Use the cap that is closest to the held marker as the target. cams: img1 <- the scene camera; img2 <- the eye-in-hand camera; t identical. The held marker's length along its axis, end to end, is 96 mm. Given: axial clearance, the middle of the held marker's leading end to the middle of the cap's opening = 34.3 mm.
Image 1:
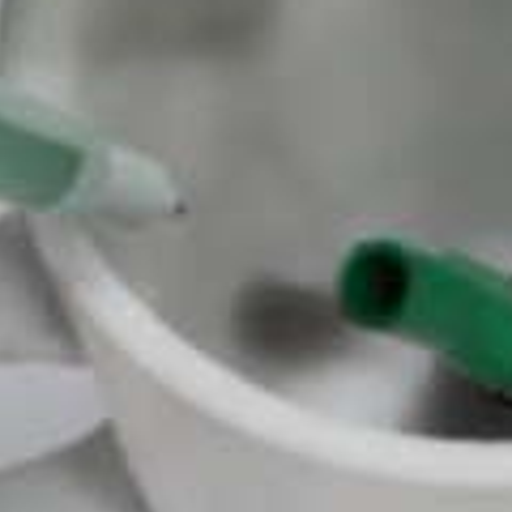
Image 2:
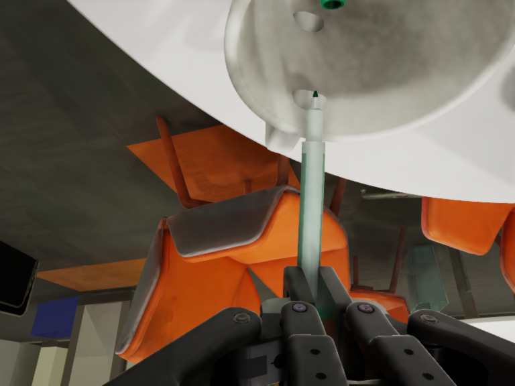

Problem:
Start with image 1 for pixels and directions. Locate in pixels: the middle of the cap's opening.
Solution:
[376, 283]

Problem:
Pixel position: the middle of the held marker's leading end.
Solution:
[180, 209]

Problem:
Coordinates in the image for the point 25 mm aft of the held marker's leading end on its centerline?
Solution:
[43, 158]

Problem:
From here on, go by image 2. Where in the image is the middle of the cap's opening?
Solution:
[332, 4]

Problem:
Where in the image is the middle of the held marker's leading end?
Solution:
[315, 90]

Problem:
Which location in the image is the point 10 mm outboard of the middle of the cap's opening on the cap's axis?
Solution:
[331, 29]

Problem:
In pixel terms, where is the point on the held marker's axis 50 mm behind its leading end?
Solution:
[311, 208]

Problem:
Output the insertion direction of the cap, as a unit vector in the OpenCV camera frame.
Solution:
[0.02, -1.00, -0.06]

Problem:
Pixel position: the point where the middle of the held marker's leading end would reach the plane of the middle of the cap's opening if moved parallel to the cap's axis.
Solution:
[318, 6]

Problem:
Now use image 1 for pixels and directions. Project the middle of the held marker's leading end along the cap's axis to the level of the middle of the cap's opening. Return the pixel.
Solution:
[329, 267]

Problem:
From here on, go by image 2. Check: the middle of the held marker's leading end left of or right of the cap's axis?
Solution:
Left

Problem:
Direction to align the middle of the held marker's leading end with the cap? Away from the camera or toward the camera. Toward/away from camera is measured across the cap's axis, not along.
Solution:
Toward

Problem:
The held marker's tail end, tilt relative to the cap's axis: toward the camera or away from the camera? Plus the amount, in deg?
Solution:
Away, 0.5 degrees
